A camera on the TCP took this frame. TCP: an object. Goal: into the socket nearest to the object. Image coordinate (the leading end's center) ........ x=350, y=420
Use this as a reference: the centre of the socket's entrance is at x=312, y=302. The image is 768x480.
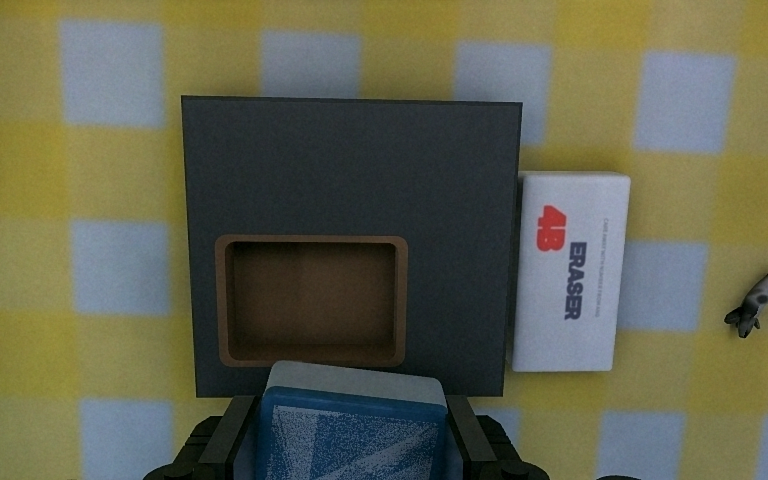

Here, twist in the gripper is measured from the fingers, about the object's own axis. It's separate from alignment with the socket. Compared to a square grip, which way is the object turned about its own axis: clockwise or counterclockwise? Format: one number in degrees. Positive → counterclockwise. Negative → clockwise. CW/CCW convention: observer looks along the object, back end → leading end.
-7.3
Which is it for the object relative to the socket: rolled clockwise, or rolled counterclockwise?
Clockwise
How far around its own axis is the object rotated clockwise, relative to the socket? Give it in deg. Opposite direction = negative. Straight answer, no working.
7.4
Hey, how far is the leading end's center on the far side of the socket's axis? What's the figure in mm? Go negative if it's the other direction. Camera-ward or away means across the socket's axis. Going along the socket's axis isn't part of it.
29
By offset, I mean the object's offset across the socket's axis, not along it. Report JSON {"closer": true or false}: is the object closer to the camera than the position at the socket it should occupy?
{"closer": false}
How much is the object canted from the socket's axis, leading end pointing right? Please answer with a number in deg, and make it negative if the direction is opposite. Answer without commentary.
-0.1
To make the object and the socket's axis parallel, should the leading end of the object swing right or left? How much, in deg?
0.1° right
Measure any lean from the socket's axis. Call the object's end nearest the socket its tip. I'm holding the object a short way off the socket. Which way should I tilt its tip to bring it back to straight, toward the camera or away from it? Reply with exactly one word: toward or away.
away
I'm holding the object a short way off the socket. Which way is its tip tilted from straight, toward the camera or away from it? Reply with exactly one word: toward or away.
toward
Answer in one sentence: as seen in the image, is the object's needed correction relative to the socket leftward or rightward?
Its needed correction is leftward.
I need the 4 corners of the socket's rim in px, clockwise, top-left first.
x=224, y=241, x=398, y=242, x=395, y=360, x=228, y=360
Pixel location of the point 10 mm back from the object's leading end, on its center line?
x=350, y=442
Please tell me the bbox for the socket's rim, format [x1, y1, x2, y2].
[224, 241, 398, 360]
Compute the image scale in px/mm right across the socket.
3.9
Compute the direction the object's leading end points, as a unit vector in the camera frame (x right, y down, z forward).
[-0.04, -0.25, 0.97]
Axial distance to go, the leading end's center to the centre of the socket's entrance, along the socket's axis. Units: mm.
6 mm
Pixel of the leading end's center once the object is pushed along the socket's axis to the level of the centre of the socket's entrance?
x=350, y=408
